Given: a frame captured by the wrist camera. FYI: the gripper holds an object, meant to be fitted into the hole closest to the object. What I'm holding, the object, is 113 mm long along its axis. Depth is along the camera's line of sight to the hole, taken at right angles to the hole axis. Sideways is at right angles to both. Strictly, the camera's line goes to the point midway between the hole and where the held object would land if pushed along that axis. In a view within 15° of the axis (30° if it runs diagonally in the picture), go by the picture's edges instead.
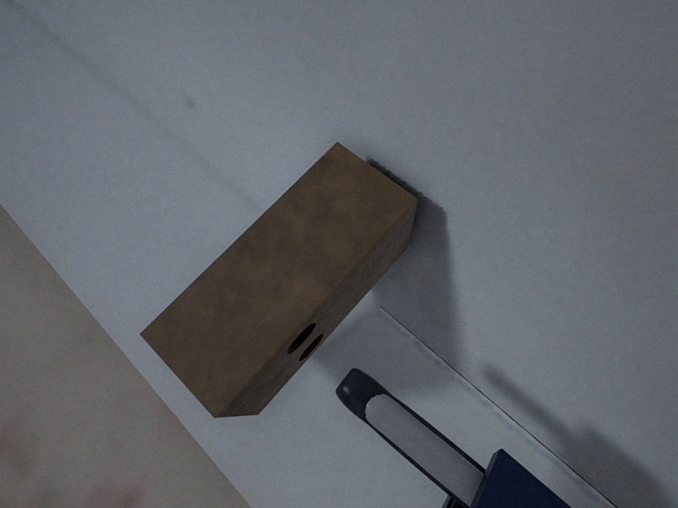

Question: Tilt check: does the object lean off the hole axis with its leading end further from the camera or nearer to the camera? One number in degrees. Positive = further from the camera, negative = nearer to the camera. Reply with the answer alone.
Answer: -2
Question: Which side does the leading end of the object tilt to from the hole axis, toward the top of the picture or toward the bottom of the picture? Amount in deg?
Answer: 3 degrees down
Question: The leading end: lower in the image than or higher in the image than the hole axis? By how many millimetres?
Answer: 0.2 mm lower
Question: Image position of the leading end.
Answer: (344, 379)
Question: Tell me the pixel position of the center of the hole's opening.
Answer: (301, 338)
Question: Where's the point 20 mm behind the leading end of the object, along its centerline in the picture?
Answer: (403, 429)
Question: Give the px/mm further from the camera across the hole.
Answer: 0.8
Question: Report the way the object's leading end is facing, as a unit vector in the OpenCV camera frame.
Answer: [-0.78, -0.58, 0.25]
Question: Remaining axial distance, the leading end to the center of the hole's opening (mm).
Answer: 16.4 mm
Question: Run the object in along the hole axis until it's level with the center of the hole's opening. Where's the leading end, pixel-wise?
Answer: (301, 339)
